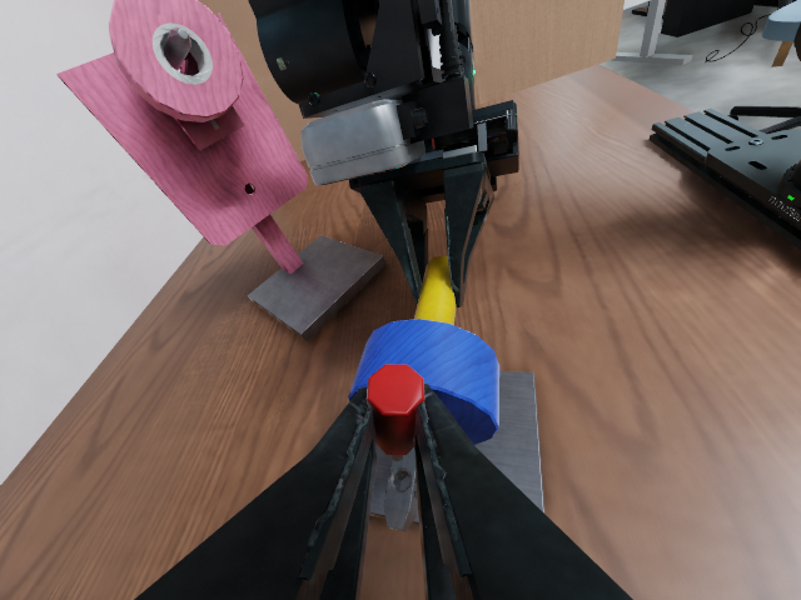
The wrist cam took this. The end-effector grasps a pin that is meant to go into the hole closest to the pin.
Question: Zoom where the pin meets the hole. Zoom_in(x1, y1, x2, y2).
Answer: zoom_in(310, 400, 440, 530)
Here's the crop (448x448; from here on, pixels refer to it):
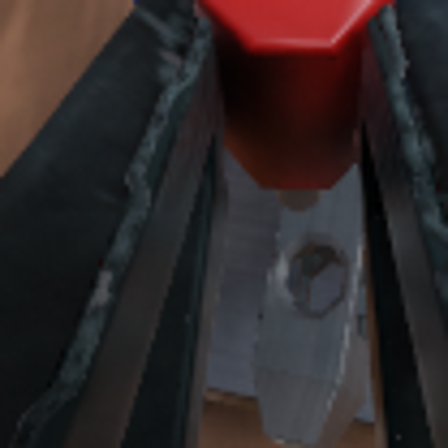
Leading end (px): (299, 201)
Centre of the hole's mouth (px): (312, 274)
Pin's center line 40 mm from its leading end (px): (296, 51)
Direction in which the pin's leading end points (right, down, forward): [0.00, 0.69, 0.72]
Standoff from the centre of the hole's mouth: 10.5 mm
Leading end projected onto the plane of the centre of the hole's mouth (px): (326, 229)
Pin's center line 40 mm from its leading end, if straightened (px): (163, 56)
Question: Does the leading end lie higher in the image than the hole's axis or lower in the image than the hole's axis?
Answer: Higher
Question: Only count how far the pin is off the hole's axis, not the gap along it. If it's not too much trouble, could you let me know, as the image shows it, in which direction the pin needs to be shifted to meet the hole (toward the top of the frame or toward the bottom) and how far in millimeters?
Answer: Toward the bottom of the frame, 4.6 mm
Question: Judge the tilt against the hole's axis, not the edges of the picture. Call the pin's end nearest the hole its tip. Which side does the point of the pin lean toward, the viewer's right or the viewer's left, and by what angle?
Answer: The viewer's left, 17°
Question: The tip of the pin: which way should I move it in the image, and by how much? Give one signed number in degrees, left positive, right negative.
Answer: -17°
